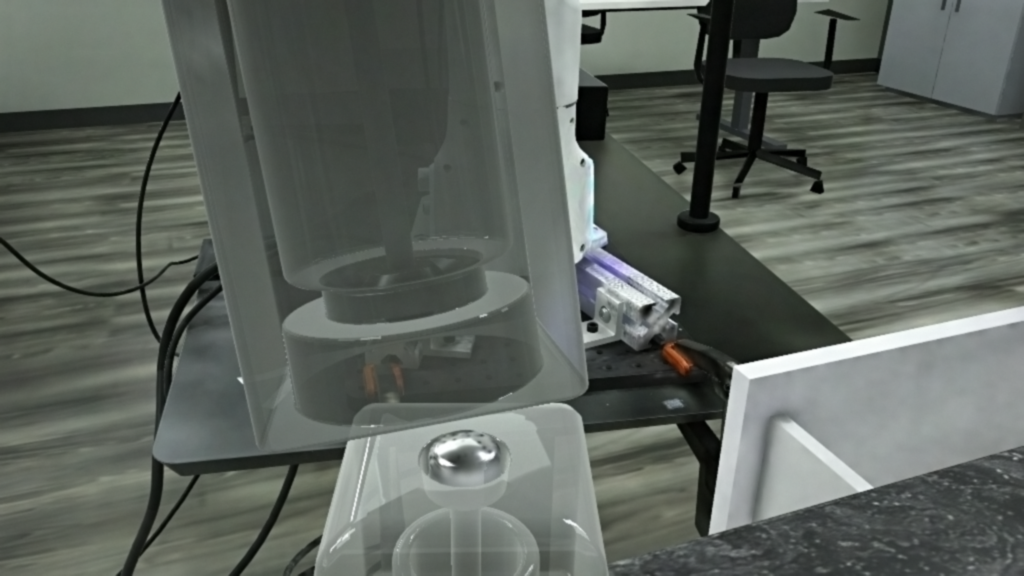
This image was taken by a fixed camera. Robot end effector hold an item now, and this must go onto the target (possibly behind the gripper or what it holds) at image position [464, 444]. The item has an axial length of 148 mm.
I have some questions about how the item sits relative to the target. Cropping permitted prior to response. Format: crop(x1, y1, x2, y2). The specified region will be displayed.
crop(90, 0, 640, 550)
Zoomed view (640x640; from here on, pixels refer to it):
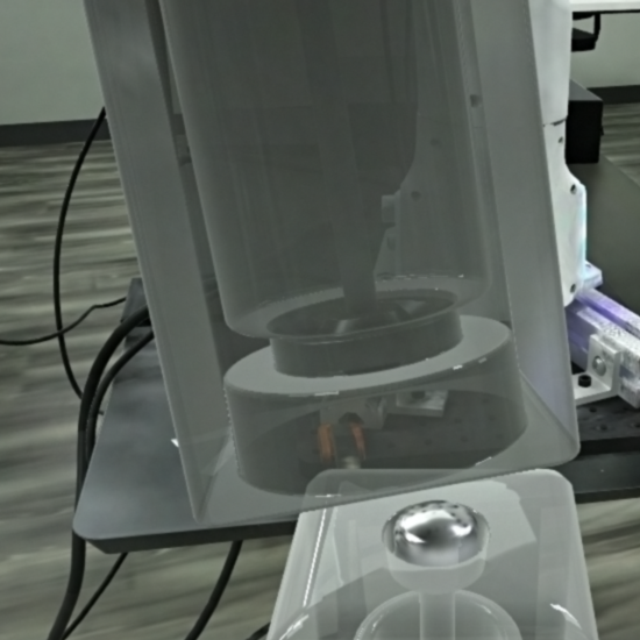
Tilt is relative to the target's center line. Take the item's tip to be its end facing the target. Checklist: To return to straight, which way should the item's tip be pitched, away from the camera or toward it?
The tip should be pitched 12° away from the camera.
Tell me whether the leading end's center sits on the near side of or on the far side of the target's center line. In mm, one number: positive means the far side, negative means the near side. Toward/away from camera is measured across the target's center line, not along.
-2.4
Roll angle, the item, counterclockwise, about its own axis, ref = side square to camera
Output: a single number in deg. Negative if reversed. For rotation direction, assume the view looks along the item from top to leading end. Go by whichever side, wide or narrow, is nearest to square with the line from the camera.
0
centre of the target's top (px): [436, 516]
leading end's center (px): [383, 436]
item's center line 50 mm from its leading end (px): [324, 73]
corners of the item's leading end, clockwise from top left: [231, 416], [514, 368], [587, 462], [192, 536]
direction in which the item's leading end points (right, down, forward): [0.13, 0.96, 0.23]
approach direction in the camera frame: [-0.01, 0.91, 0.42]
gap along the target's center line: 15.8 mm
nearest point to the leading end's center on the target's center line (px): [435, 426]
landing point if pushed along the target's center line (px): [387, 528]
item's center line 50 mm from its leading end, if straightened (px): [370, 75]
